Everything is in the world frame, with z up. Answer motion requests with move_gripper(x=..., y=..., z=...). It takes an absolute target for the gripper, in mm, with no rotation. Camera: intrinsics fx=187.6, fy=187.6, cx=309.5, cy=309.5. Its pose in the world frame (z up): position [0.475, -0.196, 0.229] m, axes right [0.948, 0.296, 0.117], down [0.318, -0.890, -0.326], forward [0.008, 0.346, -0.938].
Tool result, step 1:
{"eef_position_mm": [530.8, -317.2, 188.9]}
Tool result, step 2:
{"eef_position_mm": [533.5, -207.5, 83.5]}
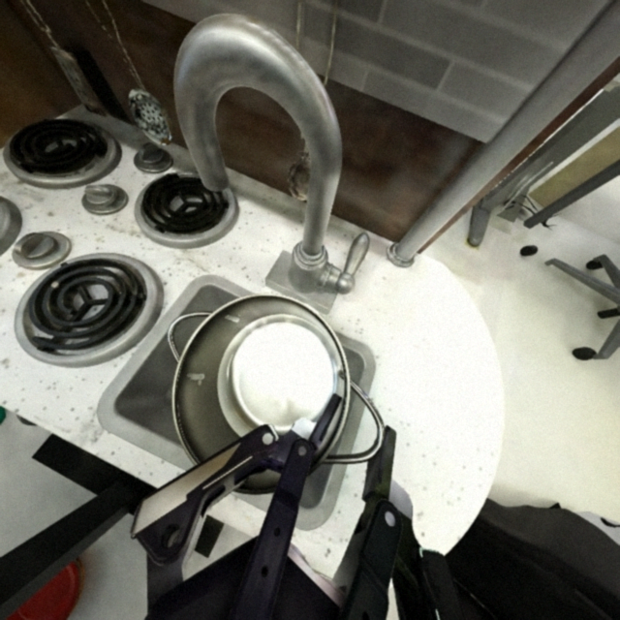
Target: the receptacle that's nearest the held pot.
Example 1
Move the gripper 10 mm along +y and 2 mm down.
move_gripper(x=533.5, y=-197.5, z=81.5)
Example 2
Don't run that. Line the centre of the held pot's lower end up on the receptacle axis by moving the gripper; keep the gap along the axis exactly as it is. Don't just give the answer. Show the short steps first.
Now at [533.5, -207.5, 83.5]
Move by [-28.7, -15.4, 0.0]
x: 533.5 - 28.7 = 504.8
y: -207.5 - 15.4 = -222.9
z: 83.5 + 0.0 = 83.5
Answer: move_gripper(x=504.8, y=-222.9, z=83.5)
